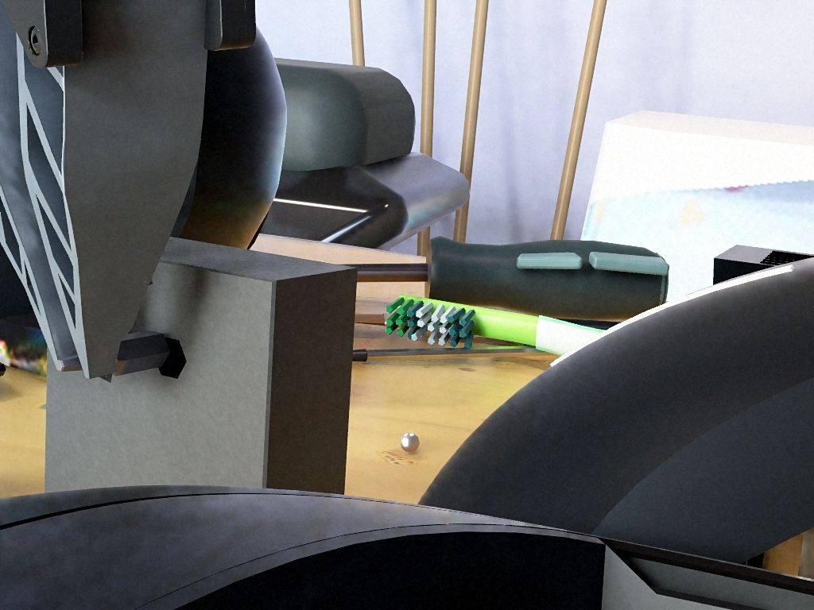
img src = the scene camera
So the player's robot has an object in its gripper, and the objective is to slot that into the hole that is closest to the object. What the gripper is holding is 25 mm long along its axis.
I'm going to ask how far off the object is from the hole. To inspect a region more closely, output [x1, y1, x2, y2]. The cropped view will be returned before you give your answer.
[0, 230, 240, 470]
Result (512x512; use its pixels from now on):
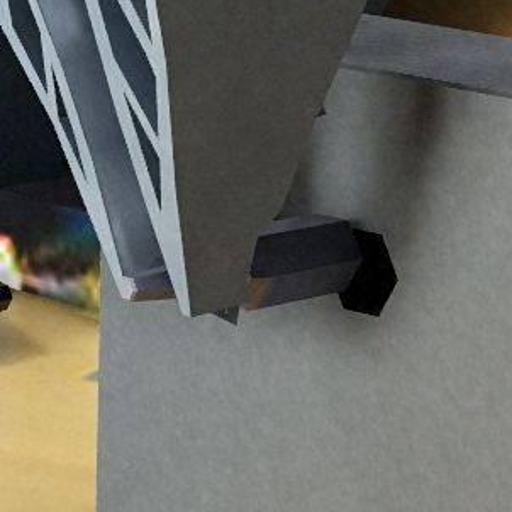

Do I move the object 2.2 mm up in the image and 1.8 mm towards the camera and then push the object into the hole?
Not yet. That move goes the wrong way. Move the object 2.2 mm down in the image and 1.8 mm towards the camera. Then guide it straight in.
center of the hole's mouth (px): (362, 271)
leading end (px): (337, 251)
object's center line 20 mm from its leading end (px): (171, 283)
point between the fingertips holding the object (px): (255, 298)
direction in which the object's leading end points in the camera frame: [0.52, -0.10, 0.85]
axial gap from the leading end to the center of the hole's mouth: 0.7 mm
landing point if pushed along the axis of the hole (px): (342, 249)
